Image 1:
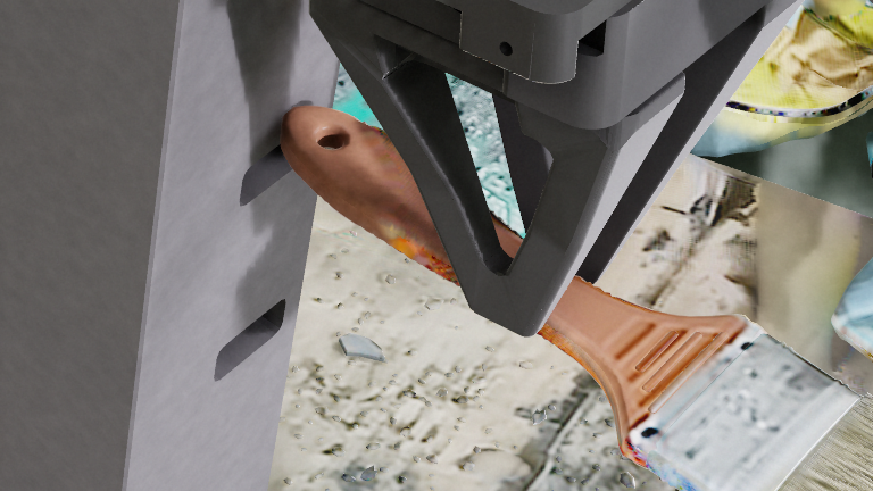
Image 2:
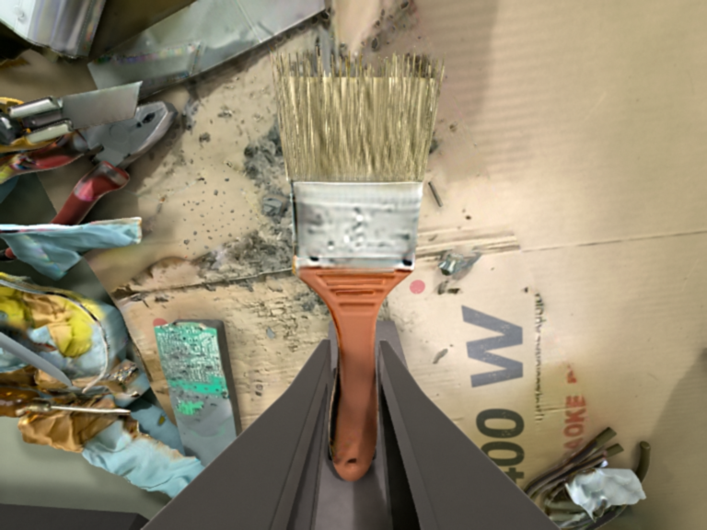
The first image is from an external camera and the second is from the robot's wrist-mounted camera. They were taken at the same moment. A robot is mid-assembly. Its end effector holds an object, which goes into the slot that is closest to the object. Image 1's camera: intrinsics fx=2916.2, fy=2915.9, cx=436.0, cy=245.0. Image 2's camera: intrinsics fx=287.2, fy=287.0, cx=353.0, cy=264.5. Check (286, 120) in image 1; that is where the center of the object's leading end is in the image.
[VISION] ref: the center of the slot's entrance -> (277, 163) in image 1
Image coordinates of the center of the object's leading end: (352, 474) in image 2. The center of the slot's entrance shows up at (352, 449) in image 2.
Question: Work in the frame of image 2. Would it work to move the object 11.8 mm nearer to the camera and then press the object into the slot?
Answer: No. That move goes the wrong way. Turn the object 5 degrees clockwise, as seen from its back end. Shift the object 11.8 mm further from the camera. Then slide it straight in.

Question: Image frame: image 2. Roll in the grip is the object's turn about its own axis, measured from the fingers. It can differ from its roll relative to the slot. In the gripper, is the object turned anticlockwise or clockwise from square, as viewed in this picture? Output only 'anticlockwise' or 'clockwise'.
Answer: anticlockwise

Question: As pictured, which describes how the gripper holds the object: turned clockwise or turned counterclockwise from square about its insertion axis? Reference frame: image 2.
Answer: It's held turned counterclockwise from square.
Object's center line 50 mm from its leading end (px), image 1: (486, 251)
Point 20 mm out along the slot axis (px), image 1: (355, 213)
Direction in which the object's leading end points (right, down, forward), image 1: [-0.79, -0.52, 0.33]
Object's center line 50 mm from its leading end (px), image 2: (353, 383)
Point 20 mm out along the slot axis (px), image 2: (352, 418)
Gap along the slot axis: 0.2 mm
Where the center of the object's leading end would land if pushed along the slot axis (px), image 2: (352, 475)
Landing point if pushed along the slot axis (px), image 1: (285, 119)
